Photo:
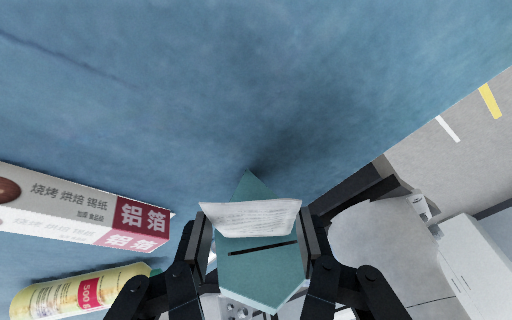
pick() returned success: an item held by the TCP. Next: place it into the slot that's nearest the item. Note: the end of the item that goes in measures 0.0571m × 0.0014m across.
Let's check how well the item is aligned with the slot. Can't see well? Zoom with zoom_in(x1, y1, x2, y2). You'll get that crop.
zoom_in(170, 140, 330, 300)
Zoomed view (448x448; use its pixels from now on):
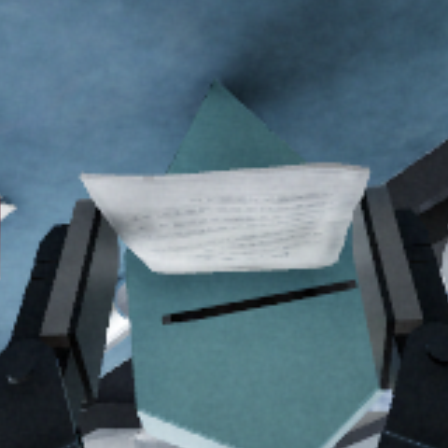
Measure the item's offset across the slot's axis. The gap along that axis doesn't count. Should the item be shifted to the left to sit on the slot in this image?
No
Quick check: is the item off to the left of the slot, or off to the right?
It's off to the left.
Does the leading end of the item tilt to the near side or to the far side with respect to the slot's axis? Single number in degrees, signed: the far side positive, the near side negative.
12
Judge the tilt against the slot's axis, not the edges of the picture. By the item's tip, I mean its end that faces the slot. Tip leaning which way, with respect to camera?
Away from the camera.
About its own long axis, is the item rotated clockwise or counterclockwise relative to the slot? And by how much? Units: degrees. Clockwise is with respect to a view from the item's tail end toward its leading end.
Clockwise, 9 degrees
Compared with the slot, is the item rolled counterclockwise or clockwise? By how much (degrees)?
Clockwise, 9 degrees
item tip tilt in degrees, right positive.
2
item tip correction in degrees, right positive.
-2
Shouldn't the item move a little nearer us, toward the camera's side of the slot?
Yes
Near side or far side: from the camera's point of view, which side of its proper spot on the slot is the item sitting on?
Far side
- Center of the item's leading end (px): (244, 269)
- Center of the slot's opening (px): (261, 302)
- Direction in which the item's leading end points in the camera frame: [0.05, 0.46, 0.89]
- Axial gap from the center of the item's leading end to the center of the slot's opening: 13.2 mm
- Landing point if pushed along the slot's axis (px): (243, 285)
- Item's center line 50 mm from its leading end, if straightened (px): (246, 192)
